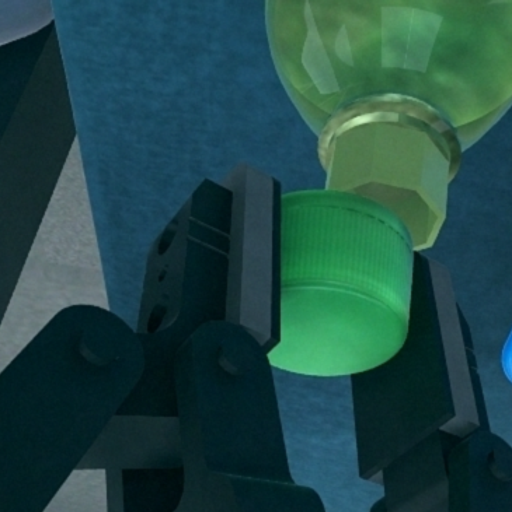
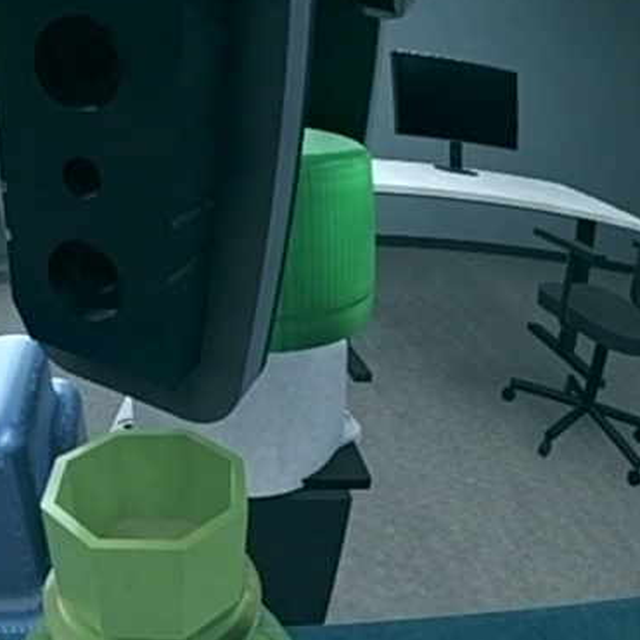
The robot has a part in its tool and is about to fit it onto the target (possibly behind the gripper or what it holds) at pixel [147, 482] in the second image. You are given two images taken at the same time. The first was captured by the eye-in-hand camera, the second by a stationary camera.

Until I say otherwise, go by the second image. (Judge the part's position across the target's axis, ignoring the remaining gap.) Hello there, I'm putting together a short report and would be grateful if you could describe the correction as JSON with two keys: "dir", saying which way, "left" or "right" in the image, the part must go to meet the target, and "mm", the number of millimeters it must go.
{"dir": "left", "mm": 12}
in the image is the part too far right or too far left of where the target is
too far right
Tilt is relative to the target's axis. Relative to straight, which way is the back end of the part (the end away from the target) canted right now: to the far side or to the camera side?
Camera side
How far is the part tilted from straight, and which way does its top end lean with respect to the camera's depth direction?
3 degrees, top end toward the camera
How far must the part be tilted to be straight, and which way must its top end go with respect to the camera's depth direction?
3 degrees, top end away from the camera
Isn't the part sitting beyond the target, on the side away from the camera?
Yes
